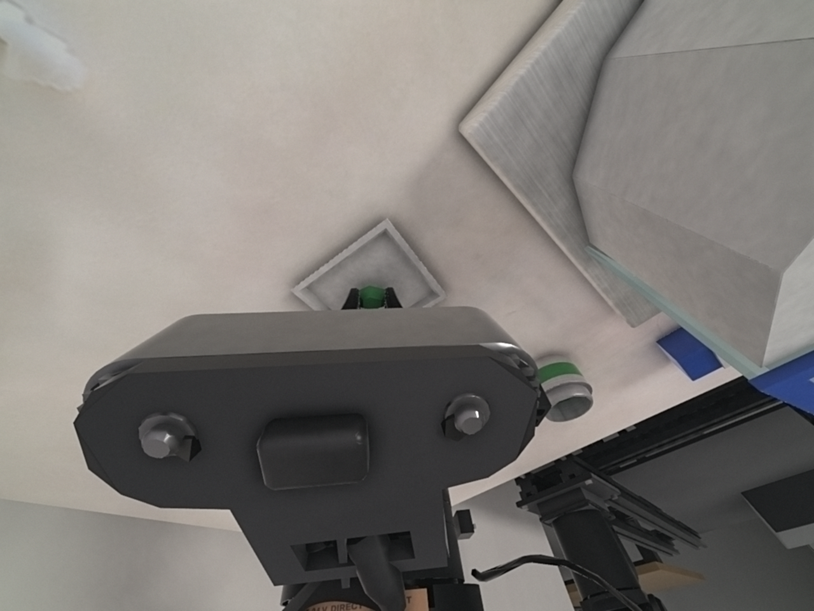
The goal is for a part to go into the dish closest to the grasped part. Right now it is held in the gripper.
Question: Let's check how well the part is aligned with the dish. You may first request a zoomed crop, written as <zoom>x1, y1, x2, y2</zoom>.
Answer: <zoom>160, 140, 430, 410</zoom>
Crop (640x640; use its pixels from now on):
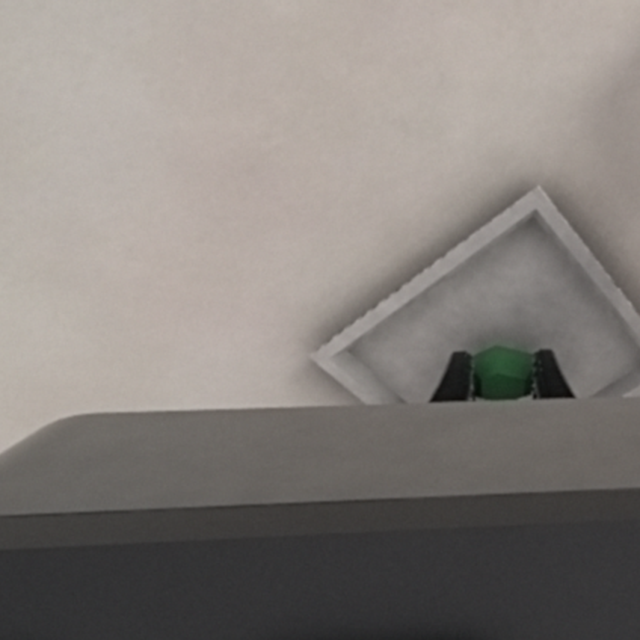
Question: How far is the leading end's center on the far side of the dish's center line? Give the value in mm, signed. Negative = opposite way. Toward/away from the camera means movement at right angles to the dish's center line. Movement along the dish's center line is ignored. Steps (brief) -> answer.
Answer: Leading end at (502, 365), dish at (502, 364)
Gap along the axis ≈ 4.6 mm
Pushed straight in, it lands at (502, 356)
Its miss has a component of 8.5 px toward the camera
Scale that way ≈ 2.75 px/mm
Offset = 8.5 / 2.75 = 3.1 mm
Answer: -3.1
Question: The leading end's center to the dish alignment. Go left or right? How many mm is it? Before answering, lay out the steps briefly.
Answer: Leading end at (502, 365), dish at (502, 364)
Gap along the axis ≈ 4.6 mm
Pushed straight in, it lands at (502, 356)
Its miss has a component of 0.1 px right
Scale that way ≈ 3.36 px/mm
Offset = 0.1 / 3.36 = 0.0 mm
Answer: 0.0 mm
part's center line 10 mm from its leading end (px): (502, 383)
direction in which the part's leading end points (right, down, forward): [-0.09, -0.54, 0.83]
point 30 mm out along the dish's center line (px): (502, 429)
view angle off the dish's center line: 35°
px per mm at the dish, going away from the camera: 2.7
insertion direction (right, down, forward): [-0.09, -0.60, 0.79]
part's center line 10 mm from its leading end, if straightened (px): (502, 385)
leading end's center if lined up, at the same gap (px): (502, 373)
